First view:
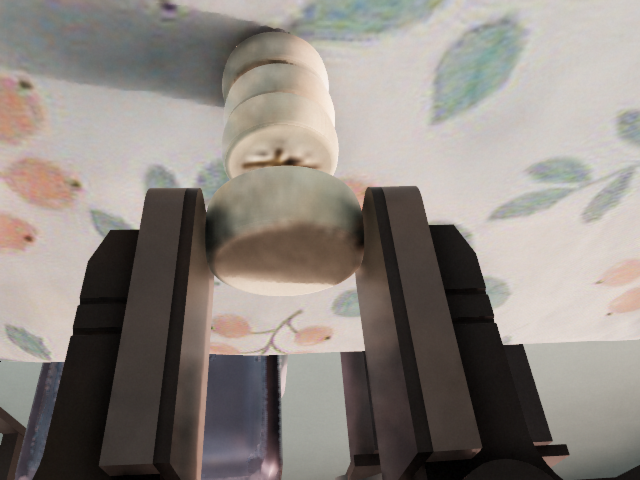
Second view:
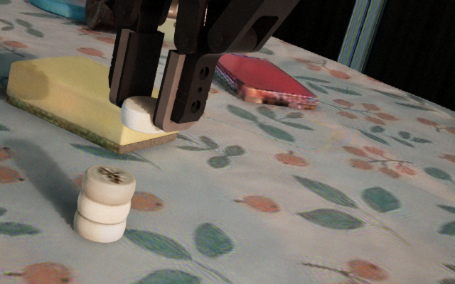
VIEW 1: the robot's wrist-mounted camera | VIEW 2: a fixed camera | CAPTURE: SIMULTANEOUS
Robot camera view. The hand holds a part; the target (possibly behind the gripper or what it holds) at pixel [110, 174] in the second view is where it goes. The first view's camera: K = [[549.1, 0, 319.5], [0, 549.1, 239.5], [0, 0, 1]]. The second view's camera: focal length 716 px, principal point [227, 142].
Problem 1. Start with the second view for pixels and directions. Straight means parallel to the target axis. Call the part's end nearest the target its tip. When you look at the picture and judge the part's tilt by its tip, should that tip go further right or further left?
The tip should go further left.
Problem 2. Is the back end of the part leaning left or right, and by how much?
Left, 3.5°
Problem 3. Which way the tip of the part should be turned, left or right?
It should be turned to the left.
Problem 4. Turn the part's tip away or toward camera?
toward
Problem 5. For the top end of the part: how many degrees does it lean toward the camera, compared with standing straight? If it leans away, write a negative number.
+4.1°
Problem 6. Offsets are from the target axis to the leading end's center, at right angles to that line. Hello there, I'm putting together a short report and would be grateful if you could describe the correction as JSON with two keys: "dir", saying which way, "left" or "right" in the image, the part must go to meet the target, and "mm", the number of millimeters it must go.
{"dir": "left", "mm": 11}
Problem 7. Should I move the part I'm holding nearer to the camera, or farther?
I should move it nearer.
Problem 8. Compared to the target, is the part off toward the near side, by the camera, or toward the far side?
Toward the far side, 12 mm.
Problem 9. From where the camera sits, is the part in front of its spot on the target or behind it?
behind
